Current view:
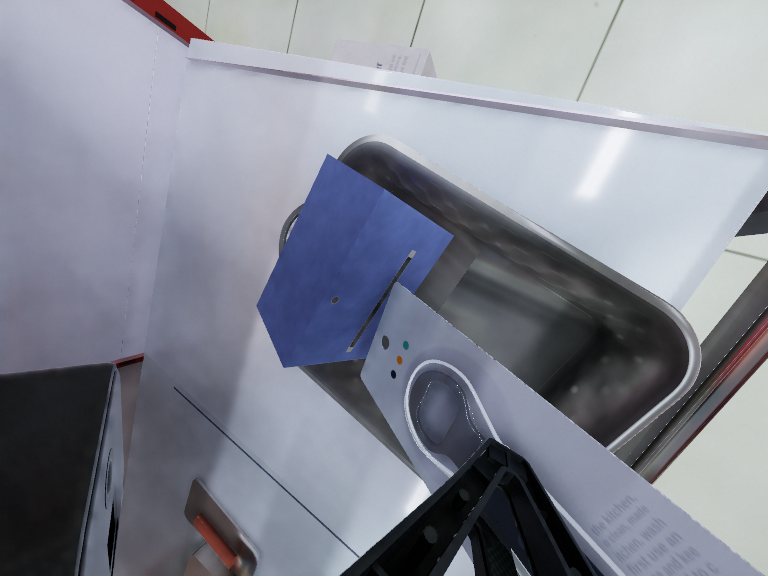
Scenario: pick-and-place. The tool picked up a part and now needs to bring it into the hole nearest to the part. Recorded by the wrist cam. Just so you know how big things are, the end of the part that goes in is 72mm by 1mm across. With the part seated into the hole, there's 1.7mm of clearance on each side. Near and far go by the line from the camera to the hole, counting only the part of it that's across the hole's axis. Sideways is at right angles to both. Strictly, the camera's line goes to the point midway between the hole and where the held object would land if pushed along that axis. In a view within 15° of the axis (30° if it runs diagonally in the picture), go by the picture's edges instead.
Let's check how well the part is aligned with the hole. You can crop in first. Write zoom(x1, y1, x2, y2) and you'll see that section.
zoom(220, 200, 510, 490)
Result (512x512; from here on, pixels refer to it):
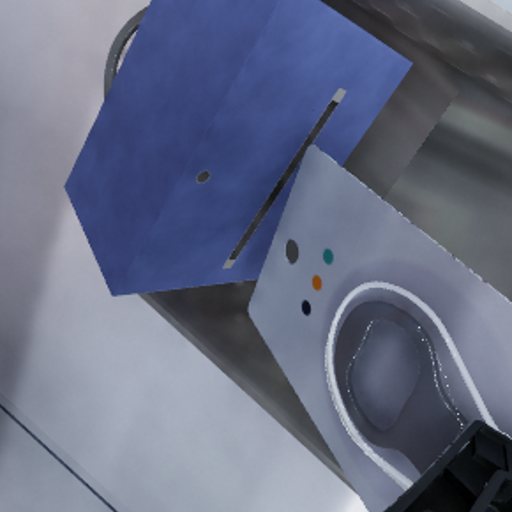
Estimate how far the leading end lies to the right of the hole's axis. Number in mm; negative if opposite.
-11.9
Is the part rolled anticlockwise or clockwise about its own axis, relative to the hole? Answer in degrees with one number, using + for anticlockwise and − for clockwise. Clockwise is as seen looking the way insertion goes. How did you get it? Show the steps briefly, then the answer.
Across its leading end, its midline runs from (247, 309) to (309, 142)
Matched to the hole, that would run from (233, 310) to (323, 145)
So it's rolled about 10° anticlockwise
Final answer: 10
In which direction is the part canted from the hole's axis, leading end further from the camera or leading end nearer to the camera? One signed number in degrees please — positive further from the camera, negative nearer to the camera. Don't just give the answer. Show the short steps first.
If it were straight, the part would be seen about 61° from end-on
It's seen about 48° from end-on
Its tail end leans 61 - 48 = 13° nearer to the camera, so its leading end points further from the camera
Final answer: 13
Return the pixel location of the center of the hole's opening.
(279, 186)
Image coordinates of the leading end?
(276, 232)
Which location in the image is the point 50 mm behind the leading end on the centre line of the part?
(363, 339)
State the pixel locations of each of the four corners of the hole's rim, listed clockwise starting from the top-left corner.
(331, 99), (338, 102), (235, 259), (227, 260)
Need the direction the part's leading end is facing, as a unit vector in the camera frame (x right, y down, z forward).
[-0.50, -0.45, 0.74]
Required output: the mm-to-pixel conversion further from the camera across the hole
1.5
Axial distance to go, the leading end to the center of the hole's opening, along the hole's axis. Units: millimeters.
13.2 mm
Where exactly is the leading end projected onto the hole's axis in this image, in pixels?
(300, 209)
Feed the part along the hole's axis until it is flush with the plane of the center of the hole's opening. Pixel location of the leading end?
(256, 208)
